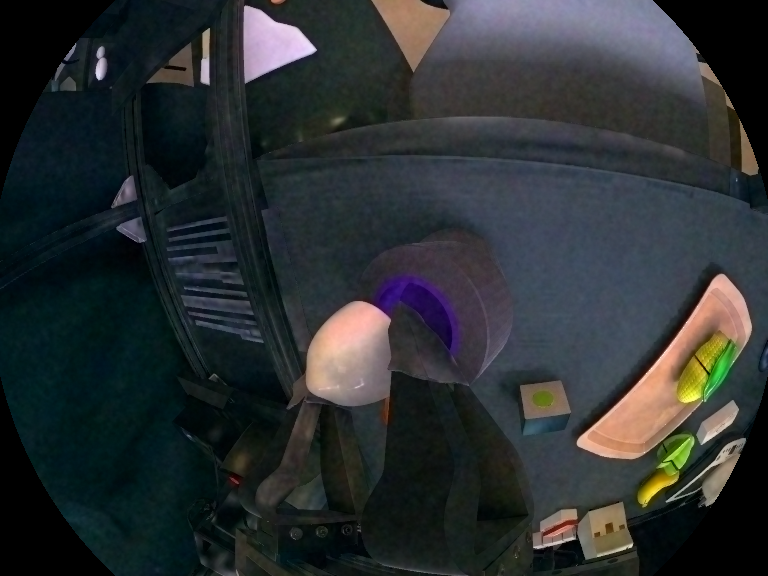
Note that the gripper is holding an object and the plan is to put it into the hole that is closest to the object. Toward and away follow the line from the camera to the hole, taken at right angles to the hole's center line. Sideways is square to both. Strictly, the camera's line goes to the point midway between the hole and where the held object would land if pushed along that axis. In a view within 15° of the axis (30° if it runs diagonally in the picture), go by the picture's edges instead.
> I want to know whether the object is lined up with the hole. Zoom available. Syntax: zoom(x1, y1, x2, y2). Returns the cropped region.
zoom(260, 220, 490, 450)
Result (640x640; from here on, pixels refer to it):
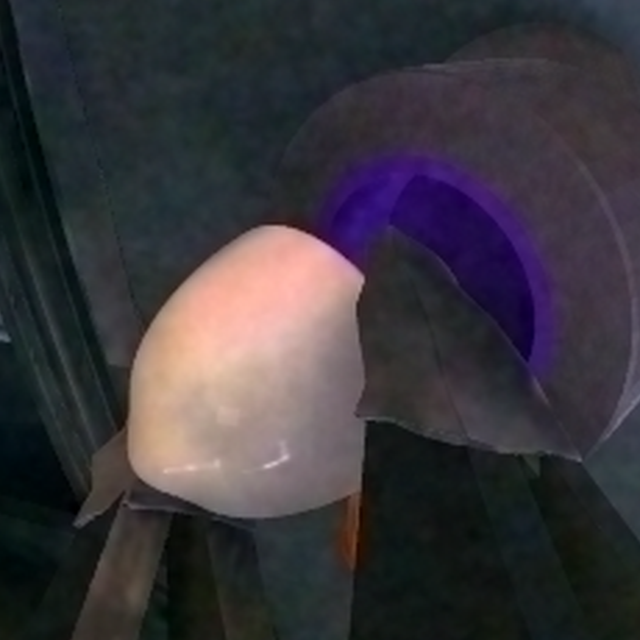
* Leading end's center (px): (320,349)
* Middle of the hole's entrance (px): (418,300)
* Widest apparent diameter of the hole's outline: 258 px
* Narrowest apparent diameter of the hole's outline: 196 px
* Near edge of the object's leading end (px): (400,313)
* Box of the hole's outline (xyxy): [324, 173, 535, 419]
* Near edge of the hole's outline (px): (517,249)
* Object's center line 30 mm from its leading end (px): (146,459)
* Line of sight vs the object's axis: 58°
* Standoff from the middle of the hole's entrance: 18.3 mm
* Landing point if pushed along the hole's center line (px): (399,311)
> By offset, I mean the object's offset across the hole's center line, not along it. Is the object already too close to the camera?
No
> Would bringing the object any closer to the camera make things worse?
No
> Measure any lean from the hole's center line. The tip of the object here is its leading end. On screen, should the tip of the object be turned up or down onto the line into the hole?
down
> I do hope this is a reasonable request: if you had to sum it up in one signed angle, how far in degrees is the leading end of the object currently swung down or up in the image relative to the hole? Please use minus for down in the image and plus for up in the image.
+6°
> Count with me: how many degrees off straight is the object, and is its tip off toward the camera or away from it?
8 degrees, toward the camera.
